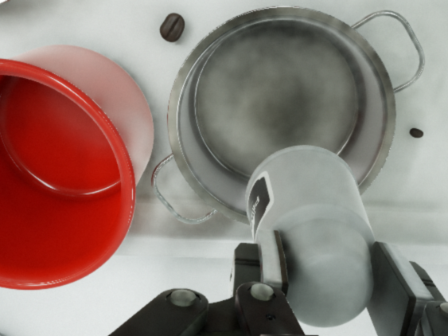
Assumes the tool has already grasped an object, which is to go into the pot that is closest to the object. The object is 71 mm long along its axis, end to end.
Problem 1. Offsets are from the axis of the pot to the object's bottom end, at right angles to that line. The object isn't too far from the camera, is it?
Yes, it is.
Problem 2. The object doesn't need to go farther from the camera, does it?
No, it doesn't.
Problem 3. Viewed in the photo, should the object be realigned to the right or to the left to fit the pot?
Left
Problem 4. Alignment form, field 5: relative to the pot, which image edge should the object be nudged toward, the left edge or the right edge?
Left edge
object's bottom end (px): [301, 198]
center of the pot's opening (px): [281, 126]
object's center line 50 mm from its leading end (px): [318, 258]
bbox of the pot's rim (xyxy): [177, 17, 385, 221]
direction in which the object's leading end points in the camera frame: [-0.02, -0.38, 0.92]
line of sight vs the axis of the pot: 16°
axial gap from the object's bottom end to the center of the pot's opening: 19.7 mm
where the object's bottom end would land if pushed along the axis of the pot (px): [297, 181]
